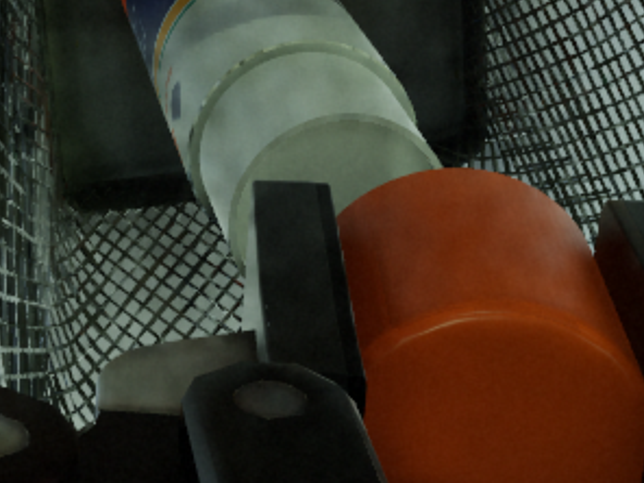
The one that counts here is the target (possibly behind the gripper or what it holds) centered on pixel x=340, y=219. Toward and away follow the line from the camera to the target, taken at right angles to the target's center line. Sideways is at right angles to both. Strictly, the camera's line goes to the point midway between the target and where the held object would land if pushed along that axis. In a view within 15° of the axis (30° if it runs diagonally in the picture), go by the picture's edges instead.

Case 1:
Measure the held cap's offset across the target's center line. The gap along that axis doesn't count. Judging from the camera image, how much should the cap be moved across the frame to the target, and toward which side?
5 mm toward the left
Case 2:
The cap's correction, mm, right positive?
-5 mm
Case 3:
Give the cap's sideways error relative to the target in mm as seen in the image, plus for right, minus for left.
+5 mm
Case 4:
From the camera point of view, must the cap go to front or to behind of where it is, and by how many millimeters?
To behind, 1 mm
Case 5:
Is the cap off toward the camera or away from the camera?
toward the camera
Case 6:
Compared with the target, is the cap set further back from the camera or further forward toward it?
Further forward
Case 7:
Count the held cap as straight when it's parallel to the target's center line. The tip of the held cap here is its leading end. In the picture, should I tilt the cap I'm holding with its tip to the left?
Yes
